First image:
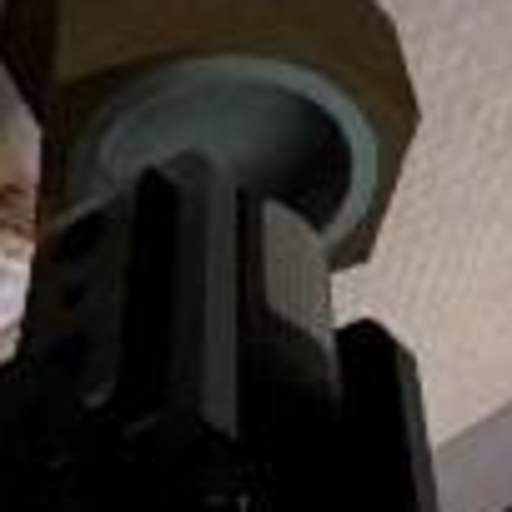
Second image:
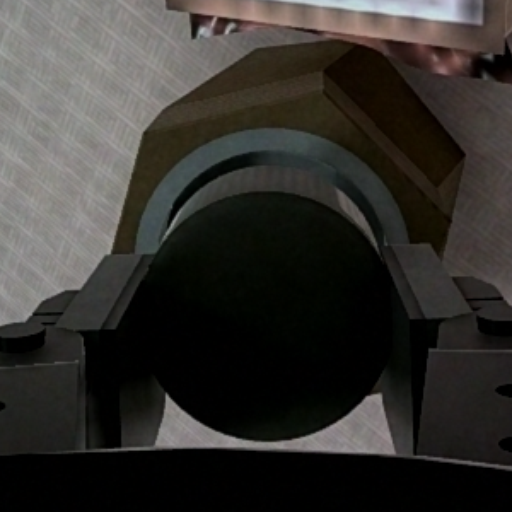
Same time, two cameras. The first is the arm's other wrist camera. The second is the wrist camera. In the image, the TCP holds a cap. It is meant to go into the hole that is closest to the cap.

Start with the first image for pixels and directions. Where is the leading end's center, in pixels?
(208, 270)
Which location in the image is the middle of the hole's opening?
(223, 178)
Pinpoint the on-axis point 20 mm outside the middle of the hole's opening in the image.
(234, 288)
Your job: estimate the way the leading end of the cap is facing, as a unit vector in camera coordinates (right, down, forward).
[0.00, -0.59, 0.81]
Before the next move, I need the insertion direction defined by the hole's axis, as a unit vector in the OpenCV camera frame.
[-0.07, -0.57, 0.82]
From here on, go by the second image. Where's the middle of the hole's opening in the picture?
(271, 264)
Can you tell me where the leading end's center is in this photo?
(269, 273)
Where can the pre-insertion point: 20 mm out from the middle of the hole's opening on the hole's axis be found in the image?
(265, 308)
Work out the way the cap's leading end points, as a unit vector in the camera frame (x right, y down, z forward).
[0.03, -0.10, 0.99]
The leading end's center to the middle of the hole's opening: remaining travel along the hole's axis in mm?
15.2 mm
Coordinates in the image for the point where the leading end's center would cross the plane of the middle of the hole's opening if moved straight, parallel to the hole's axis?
(274, 242)
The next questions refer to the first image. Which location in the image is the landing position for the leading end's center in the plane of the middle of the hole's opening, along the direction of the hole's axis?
(202, 188)
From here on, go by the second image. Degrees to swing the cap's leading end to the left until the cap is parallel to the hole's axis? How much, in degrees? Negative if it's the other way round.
-1
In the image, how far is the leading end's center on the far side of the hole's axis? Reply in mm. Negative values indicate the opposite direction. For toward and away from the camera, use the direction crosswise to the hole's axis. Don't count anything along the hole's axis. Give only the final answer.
-3.4
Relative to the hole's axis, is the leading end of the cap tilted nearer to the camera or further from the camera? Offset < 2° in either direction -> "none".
further
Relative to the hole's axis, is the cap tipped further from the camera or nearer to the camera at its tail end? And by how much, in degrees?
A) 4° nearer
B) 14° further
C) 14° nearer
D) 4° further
A
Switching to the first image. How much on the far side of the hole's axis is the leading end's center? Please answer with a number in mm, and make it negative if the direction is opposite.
1.5
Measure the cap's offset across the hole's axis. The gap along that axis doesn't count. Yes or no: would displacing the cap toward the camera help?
Yes
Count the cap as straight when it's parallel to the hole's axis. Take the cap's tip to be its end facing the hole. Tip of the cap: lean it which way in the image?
Left
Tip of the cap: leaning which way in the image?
Right
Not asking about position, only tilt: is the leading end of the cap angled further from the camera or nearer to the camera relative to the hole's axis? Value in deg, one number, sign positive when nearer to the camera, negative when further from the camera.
1
